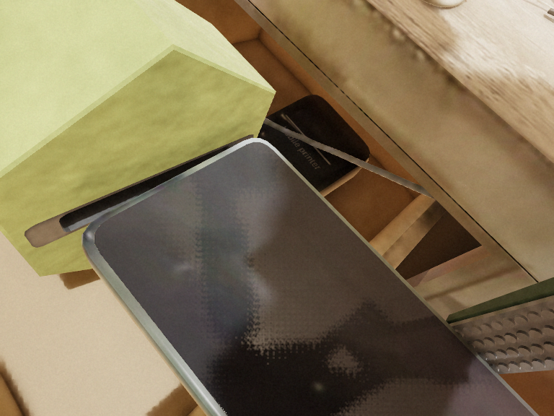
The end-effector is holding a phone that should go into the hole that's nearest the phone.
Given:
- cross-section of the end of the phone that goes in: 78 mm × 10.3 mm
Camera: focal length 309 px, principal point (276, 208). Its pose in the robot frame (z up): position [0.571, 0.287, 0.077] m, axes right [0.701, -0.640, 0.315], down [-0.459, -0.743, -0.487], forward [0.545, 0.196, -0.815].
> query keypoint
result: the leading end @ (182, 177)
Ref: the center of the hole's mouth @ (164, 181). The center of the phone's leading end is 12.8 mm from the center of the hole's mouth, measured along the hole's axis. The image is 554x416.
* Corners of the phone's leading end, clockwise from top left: (82, 221), (253, 133), (247, 148), (88, 235)
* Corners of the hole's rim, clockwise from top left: (57, 218), (239, 140), (233, 156), (64, 233)
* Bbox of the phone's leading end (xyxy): [82, 133, 253, 235]
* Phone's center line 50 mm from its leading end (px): (276, 282)
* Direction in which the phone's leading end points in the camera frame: [-0.68, -0.72, 0.16]
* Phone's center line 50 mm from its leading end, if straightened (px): (270, 287)
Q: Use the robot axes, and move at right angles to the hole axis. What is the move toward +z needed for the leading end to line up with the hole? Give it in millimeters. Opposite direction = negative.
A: -19.8
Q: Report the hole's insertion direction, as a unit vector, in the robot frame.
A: [0.00, 1.00, 0.00]
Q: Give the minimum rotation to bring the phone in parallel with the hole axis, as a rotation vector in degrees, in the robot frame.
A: [0, 0, -3]
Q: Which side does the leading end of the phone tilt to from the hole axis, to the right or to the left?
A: Left
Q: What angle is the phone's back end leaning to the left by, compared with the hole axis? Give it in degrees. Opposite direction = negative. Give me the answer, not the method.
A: -3
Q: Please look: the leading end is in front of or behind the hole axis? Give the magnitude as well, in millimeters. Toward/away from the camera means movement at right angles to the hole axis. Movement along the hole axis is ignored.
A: In front, 18.8 mm
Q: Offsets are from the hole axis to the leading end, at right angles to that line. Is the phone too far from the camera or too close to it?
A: Too close to the camera, by 18.8 mm.
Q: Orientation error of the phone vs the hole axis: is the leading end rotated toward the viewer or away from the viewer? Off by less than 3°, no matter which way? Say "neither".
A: neither
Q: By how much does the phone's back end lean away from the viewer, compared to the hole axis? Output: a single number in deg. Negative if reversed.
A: 1
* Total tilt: 3°
